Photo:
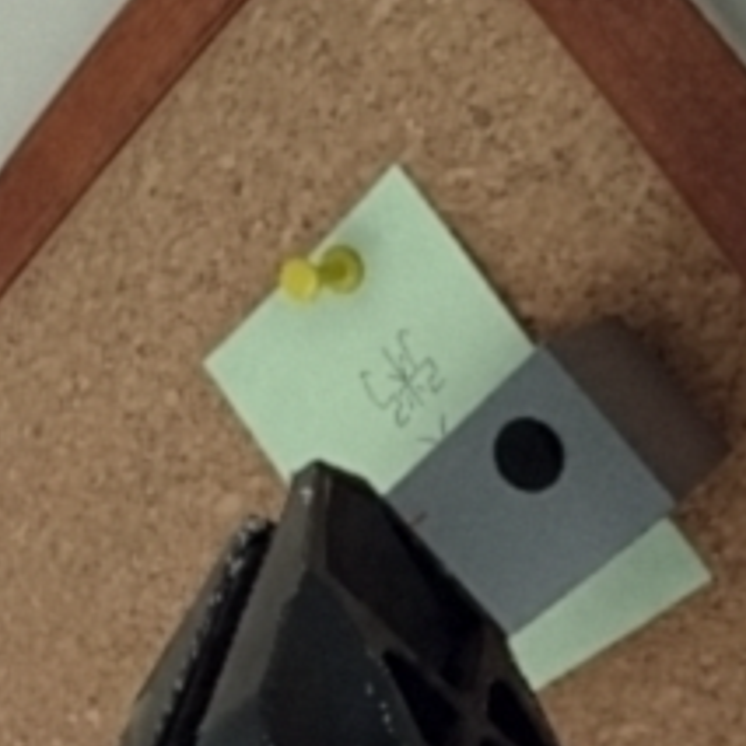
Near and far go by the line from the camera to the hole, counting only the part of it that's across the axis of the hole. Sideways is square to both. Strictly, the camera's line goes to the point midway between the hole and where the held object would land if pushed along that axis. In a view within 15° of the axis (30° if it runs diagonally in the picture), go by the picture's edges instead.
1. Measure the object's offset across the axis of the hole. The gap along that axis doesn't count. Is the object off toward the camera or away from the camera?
toward the camera
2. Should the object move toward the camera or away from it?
away
